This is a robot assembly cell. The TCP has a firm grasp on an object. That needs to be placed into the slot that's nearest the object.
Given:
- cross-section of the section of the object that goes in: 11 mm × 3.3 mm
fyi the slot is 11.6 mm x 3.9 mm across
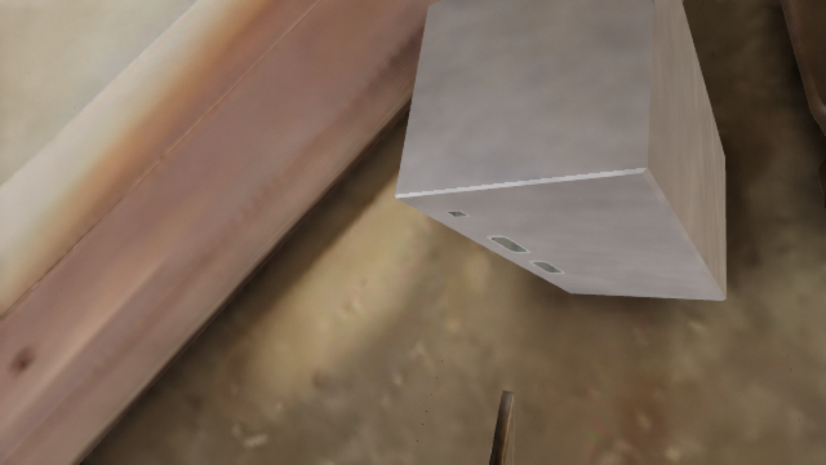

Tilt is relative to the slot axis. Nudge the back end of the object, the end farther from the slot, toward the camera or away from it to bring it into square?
Toward the camera
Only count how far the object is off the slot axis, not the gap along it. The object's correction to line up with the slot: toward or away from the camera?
Away
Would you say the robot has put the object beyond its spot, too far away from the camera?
No
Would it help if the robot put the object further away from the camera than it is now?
Yes
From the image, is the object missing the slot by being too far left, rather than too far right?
No
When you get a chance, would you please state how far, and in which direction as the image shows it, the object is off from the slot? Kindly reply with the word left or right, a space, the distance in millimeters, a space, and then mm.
right 3 mm
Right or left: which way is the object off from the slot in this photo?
It's off to the right.
